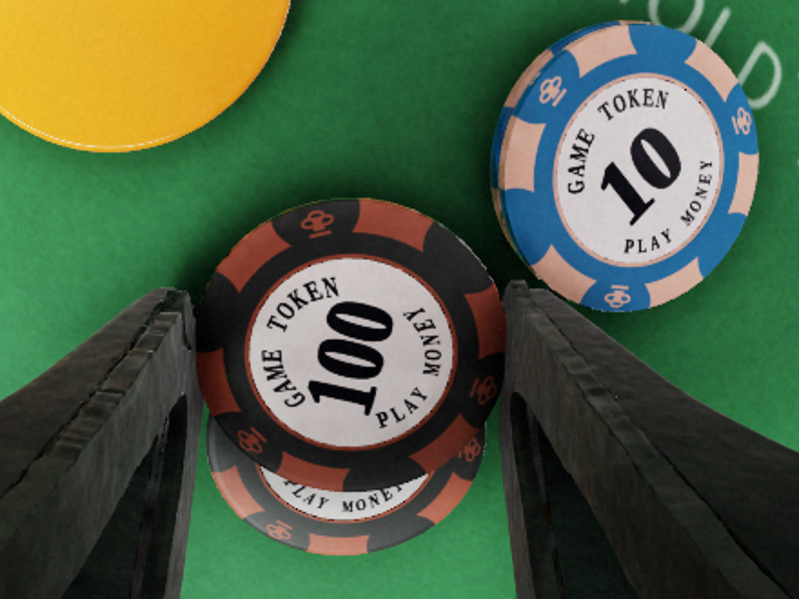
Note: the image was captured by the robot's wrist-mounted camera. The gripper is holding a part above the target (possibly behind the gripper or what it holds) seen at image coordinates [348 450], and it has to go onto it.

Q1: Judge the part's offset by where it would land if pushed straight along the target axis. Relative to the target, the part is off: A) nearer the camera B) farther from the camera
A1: A

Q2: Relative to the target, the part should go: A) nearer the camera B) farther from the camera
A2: B

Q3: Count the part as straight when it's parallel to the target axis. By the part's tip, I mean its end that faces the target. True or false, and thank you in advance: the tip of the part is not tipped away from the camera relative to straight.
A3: False

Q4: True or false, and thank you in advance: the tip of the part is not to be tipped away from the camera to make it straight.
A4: True

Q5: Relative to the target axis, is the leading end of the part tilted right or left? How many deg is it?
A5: Right, 4°

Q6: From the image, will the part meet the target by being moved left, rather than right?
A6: Yes

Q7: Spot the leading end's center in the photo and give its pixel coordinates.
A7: [351, 348]

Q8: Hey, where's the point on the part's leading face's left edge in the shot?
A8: [199, 367]

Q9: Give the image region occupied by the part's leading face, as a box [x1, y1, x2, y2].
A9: [197, 197, 505, 483]

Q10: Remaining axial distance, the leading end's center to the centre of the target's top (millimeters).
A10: 3.8 mm

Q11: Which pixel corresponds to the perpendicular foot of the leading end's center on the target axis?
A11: [350, 463]

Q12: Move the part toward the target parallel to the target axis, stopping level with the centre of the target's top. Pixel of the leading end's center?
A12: [348, 338]
